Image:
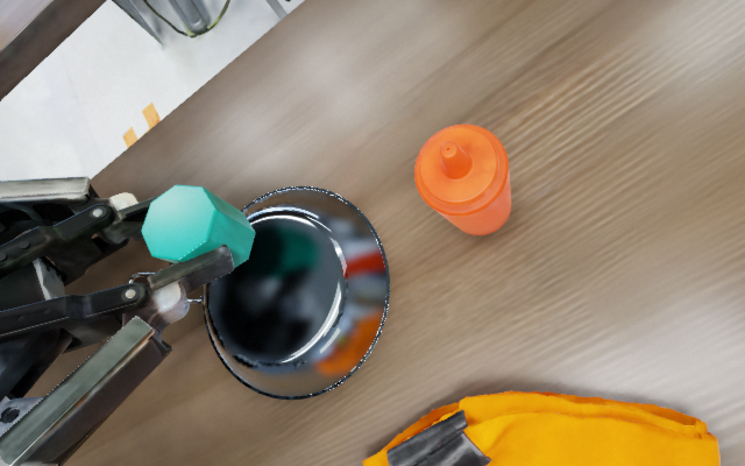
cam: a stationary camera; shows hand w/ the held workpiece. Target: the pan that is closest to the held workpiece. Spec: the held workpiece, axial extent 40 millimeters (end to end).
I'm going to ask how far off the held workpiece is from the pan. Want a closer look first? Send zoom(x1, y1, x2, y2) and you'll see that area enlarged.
zoom(100, 80, 440, 420)
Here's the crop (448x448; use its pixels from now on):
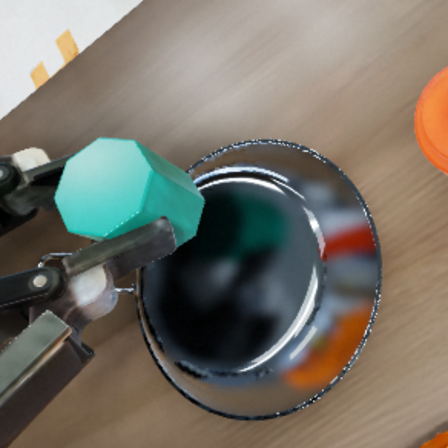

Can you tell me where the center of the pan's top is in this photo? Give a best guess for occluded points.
(221, 271)

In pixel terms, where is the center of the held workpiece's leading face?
(162, 213)

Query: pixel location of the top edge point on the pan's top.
(240, 174)

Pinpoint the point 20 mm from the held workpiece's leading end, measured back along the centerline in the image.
(135, 200)

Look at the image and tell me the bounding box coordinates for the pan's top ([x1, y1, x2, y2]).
[140, 174, 314, 376]

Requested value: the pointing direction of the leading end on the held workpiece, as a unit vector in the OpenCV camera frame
[0.20, 0.27, 0.94]

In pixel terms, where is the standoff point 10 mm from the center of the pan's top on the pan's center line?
(208, 270)

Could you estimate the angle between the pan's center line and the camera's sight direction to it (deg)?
33

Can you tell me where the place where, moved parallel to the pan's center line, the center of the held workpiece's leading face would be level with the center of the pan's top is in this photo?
(189, 219)

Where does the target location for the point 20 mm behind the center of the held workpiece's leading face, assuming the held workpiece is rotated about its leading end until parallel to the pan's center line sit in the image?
(129, 205)

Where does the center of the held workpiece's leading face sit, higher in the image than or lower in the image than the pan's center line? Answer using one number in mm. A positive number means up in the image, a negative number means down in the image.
21.4

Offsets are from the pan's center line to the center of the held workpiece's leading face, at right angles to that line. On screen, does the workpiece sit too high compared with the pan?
Yes

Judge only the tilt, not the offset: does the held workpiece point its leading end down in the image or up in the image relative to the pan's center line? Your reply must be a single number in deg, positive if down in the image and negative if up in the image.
7

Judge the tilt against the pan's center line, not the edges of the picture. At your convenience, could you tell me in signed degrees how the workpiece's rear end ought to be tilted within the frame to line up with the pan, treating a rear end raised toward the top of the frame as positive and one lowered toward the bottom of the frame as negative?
-7°

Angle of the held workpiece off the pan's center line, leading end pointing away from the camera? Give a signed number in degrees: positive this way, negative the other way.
6

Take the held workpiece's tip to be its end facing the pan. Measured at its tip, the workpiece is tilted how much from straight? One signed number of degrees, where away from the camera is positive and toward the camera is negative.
+6°

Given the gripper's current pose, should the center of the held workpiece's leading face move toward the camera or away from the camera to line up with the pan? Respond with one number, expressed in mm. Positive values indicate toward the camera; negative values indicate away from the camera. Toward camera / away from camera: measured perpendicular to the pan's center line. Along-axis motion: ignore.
23.0

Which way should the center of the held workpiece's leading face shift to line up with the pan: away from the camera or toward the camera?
Toward
